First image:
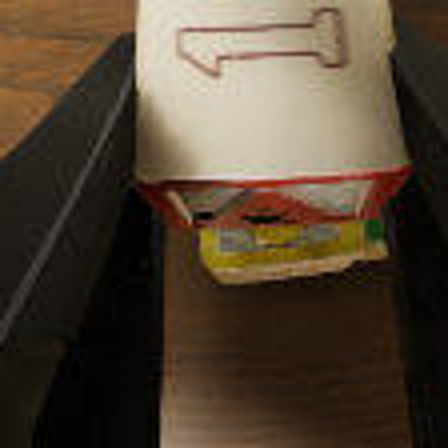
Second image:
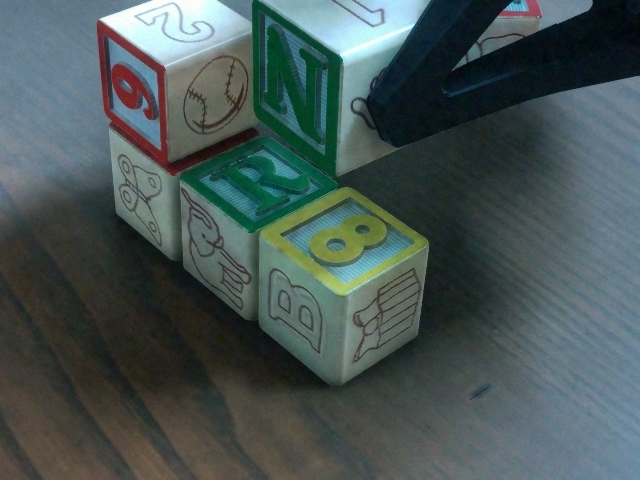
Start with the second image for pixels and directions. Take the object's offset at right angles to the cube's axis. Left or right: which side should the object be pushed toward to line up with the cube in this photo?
right

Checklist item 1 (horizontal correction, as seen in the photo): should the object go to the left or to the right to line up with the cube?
Right

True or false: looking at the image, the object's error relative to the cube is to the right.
False

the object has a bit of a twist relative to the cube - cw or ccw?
cw

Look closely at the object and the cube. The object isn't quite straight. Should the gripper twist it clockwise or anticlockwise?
anticlockwise

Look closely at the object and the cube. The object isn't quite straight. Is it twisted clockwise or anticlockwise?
clockwise

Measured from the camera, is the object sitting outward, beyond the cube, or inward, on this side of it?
Inward
